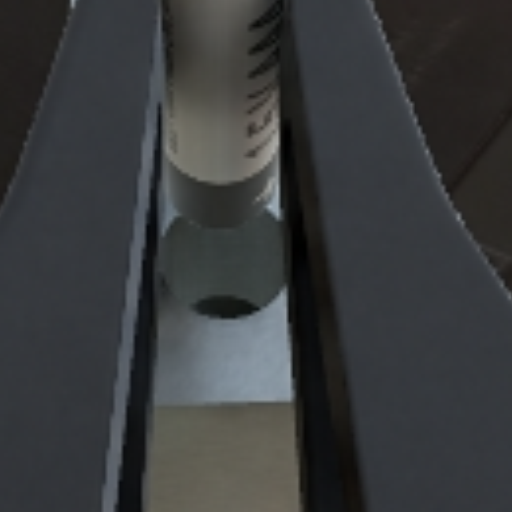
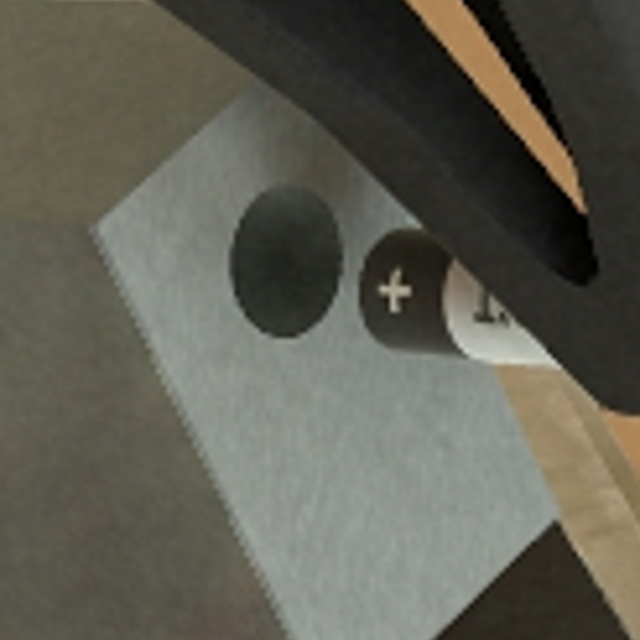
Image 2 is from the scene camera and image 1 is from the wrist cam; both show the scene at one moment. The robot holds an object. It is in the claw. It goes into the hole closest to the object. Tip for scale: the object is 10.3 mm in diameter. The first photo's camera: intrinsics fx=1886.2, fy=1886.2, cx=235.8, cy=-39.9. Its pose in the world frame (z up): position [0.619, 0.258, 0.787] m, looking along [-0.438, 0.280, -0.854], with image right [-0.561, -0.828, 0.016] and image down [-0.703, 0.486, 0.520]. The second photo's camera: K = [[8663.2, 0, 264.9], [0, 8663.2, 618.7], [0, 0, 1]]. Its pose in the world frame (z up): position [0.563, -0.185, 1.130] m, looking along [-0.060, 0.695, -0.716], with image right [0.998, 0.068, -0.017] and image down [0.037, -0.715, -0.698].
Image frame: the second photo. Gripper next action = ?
Move the object 1.6 mm toward the top of the picture and 2.0 mm toward the viewer. Then push it straight in.

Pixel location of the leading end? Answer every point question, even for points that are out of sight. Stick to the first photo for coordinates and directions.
(220, 186)

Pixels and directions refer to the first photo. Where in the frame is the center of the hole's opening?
(226, 255)

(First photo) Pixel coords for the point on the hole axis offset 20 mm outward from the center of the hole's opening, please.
(229, 163)

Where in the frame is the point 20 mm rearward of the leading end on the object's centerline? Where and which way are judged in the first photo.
(220, 79)

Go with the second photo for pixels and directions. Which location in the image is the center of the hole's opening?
(286, 261)

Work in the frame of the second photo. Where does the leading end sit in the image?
(389, 288)

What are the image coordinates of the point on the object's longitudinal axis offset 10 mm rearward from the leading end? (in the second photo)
(478, 295)

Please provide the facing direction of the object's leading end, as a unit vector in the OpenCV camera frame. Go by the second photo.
[-0.70, -0.08, 0.71]

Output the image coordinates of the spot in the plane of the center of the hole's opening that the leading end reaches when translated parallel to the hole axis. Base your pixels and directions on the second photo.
(303, 282)

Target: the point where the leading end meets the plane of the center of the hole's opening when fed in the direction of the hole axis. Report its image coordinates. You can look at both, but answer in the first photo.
(218, 231)

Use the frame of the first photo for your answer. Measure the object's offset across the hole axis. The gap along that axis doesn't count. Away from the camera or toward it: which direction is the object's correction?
Toward the camera.

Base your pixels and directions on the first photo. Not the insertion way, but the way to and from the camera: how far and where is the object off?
2.5 mm too far from the camera
